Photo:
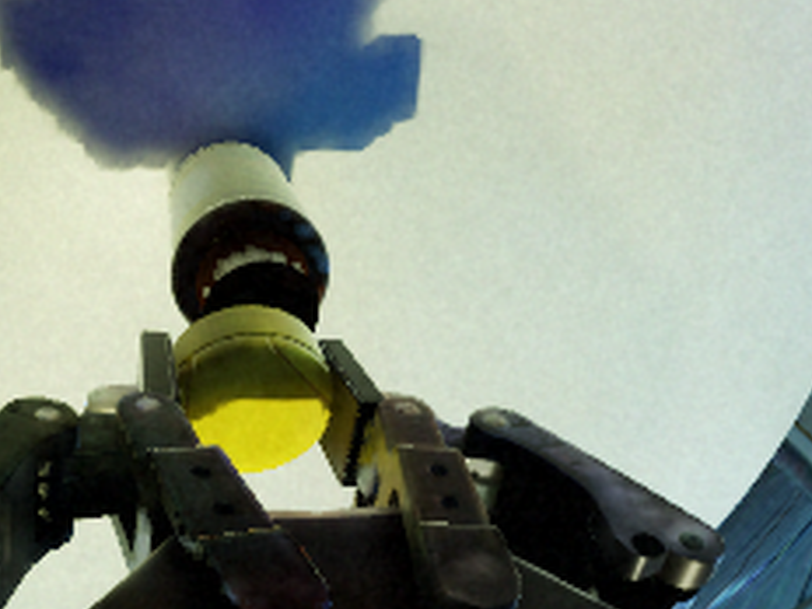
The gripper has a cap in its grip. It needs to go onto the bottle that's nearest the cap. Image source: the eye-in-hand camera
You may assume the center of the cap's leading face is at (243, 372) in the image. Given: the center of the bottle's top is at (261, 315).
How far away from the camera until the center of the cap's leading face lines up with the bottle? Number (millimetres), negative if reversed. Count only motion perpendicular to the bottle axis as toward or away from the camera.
-4

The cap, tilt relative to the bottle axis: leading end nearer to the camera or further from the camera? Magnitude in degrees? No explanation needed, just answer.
nearer, 7 degrees

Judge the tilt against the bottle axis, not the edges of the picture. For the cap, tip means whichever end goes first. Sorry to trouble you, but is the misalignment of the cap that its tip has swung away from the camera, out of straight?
No

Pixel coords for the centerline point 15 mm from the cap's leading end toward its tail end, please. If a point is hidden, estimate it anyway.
(250, 412)

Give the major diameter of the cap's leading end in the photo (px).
159 px

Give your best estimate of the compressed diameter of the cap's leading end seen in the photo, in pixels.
122 px

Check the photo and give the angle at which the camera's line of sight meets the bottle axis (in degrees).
28 degrees

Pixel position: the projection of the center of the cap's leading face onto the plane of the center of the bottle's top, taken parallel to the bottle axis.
(236, 333)

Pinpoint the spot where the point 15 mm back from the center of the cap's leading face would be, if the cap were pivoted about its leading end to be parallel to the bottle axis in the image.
(249, 406)
